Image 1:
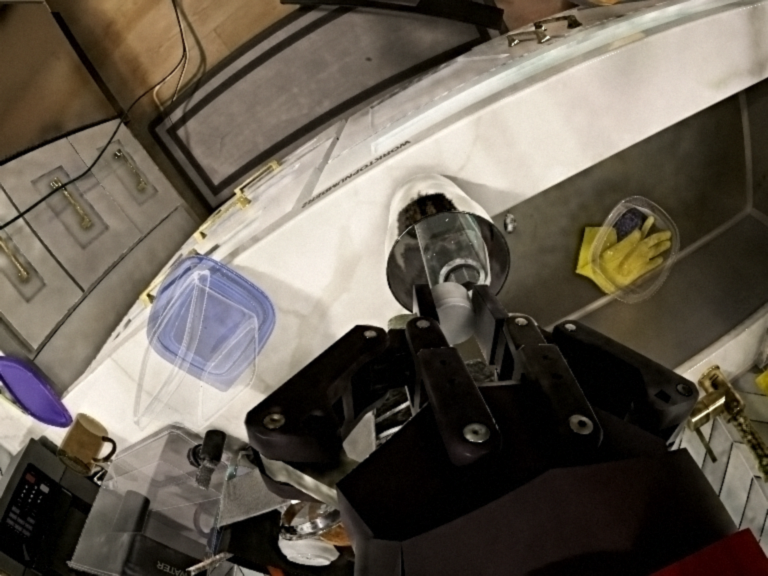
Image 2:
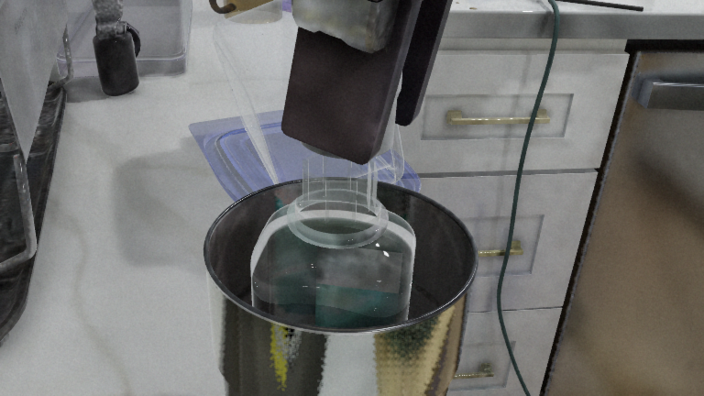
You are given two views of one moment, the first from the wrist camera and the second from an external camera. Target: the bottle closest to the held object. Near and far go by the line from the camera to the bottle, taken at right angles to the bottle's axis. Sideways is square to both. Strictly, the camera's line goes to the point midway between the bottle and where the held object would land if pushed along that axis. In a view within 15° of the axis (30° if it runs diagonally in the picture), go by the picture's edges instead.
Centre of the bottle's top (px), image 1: (467, 294)
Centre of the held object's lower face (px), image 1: (446, 301)
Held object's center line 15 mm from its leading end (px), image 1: (451, 320)
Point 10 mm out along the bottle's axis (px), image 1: (472, 306)
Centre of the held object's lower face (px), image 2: (345, 139)
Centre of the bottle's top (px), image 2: (339, 165)
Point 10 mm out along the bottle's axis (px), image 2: (341, 125)
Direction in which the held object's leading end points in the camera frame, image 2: [-0.07, 0.87, 0.49]
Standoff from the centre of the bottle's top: 1.6 mm
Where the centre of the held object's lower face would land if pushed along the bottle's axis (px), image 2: (345, 145)
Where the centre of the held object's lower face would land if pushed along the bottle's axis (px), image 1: (445, 300)

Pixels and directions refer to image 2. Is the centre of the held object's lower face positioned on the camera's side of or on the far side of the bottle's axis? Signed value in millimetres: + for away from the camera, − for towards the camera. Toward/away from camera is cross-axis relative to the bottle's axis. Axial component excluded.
11.0

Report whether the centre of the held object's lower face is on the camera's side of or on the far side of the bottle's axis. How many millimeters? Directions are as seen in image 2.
Far side, 11.0 mm

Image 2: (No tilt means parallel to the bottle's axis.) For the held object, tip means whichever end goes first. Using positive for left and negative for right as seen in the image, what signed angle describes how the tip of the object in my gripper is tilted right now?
2°

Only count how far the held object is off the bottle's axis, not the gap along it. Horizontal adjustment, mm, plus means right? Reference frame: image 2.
-1.2 mm

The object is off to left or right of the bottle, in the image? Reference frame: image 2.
Right
